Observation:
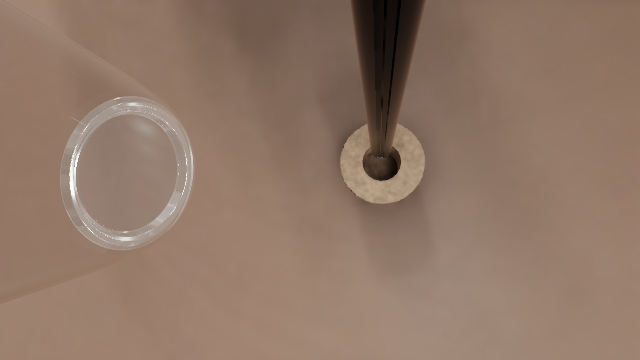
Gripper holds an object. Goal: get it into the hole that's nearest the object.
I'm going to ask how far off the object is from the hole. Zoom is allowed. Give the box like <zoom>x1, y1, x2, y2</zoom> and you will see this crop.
<zoom>320, 90, 430, 200</zoom>
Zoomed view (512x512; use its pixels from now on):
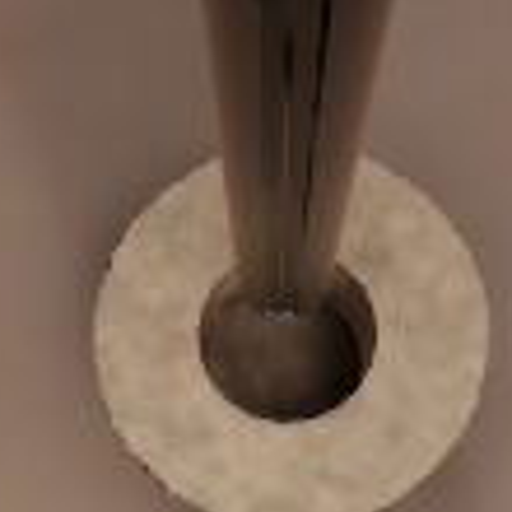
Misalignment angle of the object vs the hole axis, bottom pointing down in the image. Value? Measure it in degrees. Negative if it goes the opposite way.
0.8
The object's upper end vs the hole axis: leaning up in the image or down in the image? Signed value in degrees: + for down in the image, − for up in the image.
-0.8
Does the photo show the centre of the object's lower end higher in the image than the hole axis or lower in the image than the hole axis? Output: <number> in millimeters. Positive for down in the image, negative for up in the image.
-3.6
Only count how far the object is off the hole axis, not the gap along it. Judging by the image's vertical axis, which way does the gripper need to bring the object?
Down
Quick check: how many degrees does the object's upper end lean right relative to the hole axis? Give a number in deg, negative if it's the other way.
0.0
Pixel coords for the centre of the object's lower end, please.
(283, 274)
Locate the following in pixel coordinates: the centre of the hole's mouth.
(286, 334)
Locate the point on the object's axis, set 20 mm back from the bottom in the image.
(287, 199)
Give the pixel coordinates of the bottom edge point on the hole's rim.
(287, 423)
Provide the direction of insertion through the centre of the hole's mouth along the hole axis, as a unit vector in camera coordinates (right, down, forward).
[0.19, 0.07, 0.98]
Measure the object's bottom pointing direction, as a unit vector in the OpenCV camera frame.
[0.19, 0.08, 0.98]
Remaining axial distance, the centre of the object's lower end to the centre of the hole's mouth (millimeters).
Hard to tell from nearly end-on: probably 0 to 6 mm. A look from the side would settle it.
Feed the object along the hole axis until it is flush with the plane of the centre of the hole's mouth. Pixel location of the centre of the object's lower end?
(283, 277)
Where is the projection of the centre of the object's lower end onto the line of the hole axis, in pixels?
(286, 332)
